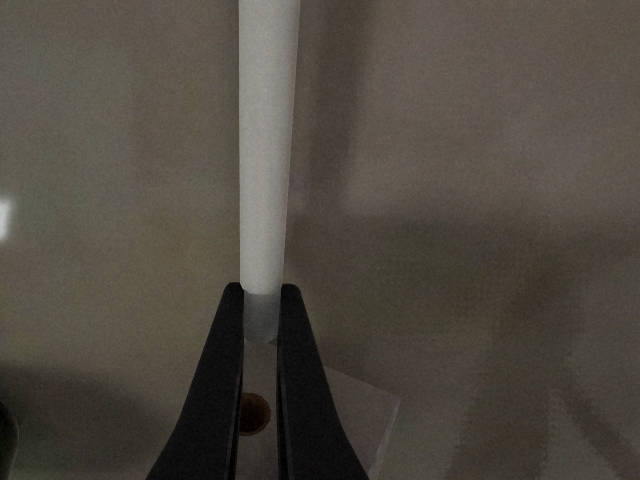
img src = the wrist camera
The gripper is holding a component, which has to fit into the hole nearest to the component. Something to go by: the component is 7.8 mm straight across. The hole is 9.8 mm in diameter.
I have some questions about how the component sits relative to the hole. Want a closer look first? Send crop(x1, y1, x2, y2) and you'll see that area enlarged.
crop(110, 210, 360, 460)
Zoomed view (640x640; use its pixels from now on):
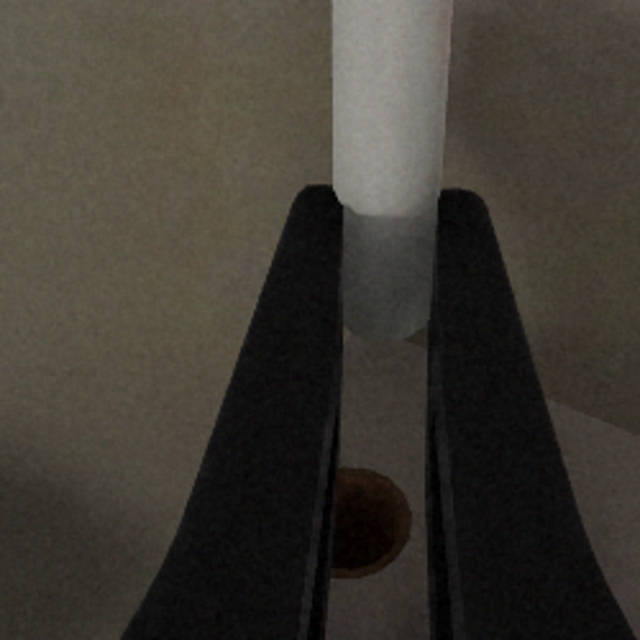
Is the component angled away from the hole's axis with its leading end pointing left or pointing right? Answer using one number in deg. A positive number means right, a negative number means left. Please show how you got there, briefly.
Leading end at [383, 306]
30 mm back along its center line: [392, 27]
If it were straight, that would be at [387, 26]
The difference has a component of 5.0 px right
At about 15.0 px/mm, that's 5.0 / 15.0 = 0.3 mm
Its tail end leans asin(0.3 / 30) = 1° that way, so its leading end points left
Answer: -1
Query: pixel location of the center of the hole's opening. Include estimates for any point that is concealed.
[348, 521]
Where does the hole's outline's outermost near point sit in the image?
[348, 570]
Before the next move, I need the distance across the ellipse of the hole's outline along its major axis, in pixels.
108 px
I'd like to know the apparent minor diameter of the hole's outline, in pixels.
93 px
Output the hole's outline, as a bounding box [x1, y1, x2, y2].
[294, 475, 401, 569]
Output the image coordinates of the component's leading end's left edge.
[333, 307]
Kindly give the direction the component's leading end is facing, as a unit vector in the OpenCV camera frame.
[-0.08, 0.72, 0.69]
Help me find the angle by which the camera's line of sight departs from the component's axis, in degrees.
38°
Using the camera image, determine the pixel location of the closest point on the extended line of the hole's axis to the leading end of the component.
[345, 306]
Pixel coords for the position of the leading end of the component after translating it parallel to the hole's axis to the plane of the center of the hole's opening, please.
[381, 521]
